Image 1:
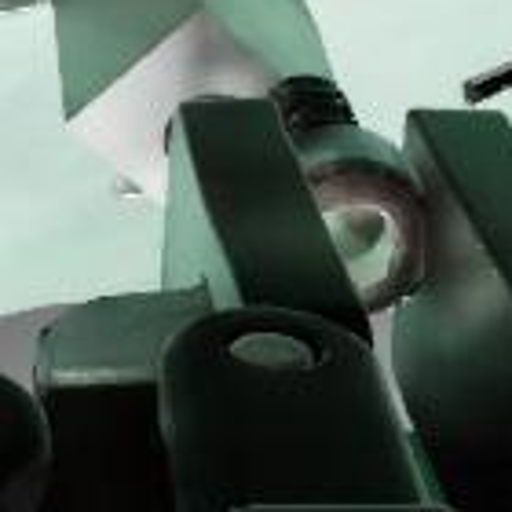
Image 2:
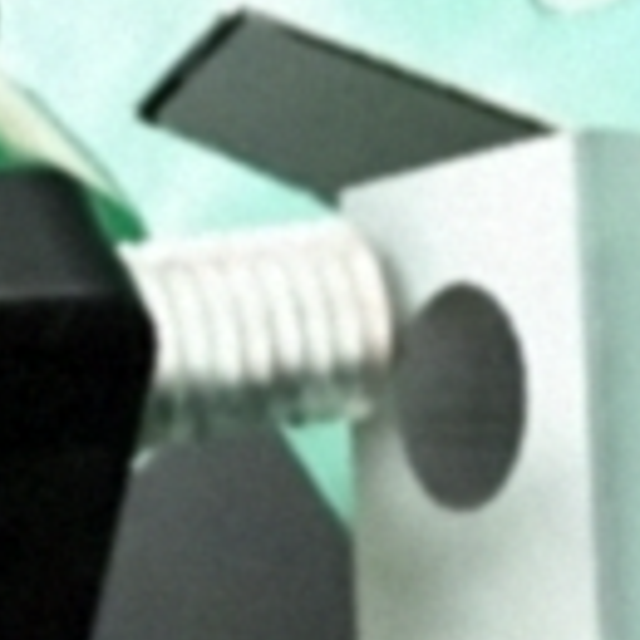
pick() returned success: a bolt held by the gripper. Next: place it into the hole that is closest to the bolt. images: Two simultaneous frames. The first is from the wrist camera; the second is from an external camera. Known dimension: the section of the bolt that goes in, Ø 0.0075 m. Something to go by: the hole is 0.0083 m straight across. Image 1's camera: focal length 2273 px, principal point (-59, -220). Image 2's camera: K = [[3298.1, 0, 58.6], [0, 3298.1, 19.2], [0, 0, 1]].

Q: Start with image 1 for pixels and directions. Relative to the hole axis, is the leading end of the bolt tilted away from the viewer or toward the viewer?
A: Away
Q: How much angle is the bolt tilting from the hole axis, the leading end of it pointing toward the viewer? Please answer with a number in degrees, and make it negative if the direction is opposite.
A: -10
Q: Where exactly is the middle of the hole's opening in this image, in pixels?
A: (214, 138)
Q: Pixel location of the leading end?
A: (305, 119)
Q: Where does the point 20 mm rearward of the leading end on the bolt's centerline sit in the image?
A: (344, 222)
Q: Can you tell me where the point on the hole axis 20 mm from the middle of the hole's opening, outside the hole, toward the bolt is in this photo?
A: (246, 284)
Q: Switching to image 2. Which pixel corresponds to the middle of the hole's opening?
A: (460, 396)
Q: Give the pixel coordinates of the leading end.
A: (341, 320)
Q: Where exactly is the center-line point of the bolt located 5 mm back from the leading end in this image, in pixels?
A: (222, 336)
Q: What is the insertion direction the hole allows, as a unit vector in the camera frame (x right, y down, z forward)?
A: [0.89, 0.07, 0.46]
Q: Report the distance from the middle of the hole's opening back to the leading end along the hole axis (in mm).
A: 0.8 mm
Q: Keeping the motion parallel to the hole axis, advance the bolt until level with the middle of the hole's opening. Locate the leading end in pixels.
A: (358, 321)
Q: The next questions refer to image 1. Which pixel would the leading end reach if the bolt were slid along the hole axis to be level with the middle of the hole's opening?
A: (303, 114)
